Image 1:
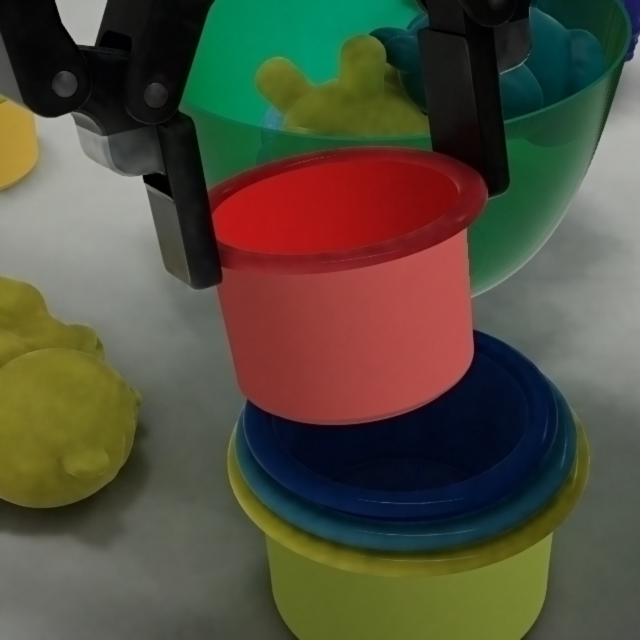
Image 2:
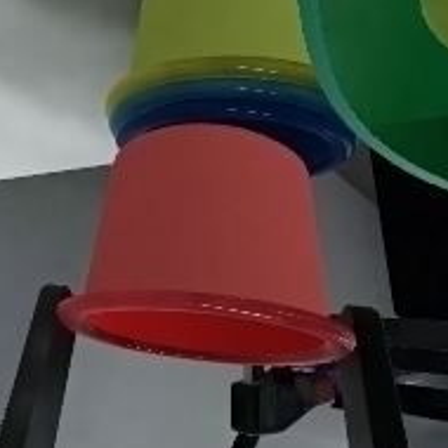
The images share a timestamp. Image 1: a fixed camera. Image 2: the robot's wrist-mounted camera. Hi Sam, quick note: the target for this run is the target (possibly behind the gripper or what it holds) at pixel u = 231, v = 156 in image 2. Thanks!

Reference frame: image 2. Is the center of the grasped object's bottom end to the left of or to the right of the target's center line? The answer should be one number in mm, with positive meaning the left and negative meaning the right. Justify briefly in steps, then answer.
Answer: Leading end at (209, 169), target at (231, 156)
Gap along the axis ≈ 6.7 mm
Pushed straight in, it lands at (209, 146)
Its miss has a component of 21.7 px to the left
Scale that way ≈ 3.26 px/mm
Offset = 21.7 / 3.26 = 6.7 mm
Final answer: 6.7
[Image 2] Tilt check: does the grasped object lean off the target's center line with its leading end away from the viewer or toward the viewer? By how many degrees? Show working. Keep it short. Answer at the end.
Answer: If it were straight, the grasped object would be seen about 74° from end-on
It's seen about 64° from end-on
Its rear end leans 74 - 64 = 10° toward the viewer, so its leading end points away from the viewer
Final answer: 10 degrees away
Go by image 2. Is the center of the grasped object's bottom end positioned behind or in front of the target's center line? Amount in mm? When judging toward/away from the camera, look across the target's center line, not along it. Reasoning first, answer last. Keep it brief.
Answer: Image 2: leading end at (209, 169), target at (231, 156)
Image 1: leading end at (356, 370), target at (399, 402)
Let g be the gap along the axis, d the offset away from image 2's camera, and s the offset to the right in image 2
s ≈ -6.6 mm
In image 2 it looks 3.8 mm out along the axis: 0.95 g + 0.3 d + 0.01 s = 3.8
In image 1 it looks 7.8 mm out along the axis: 0.79 g - 0.53 d + 0.31 s = 7.8
Solving: g = 6.8 mm, d = -8.5 mm
Final answer: 8.5 mm in front
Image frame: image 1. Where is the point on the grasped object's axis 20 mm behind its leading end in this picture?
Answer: (345, 294)
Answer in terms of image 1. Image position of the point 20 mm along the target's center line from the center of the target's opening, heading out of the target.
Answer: (398, 333)
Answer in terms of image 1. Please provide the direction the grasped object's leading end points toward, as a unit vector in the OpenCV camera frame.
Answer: [0.13, 0.89, 0.43]
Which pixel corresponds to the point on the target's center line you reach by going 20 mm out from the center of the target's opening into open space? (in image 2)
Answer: (231, 223)
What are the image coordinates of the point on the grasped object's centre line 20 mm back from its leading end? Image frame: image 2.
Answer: (206, 238)
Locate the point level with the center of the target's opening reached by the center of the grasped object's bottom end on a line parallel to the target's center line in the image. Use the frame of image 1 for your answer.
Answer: (357, 392)
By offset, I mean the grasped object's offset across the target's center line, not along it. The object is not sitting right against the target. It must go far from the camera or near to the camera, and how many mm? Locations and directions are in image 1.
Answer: Near to the camera, by 4.2 mm.
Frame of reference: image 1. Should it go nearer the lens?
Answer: Yes
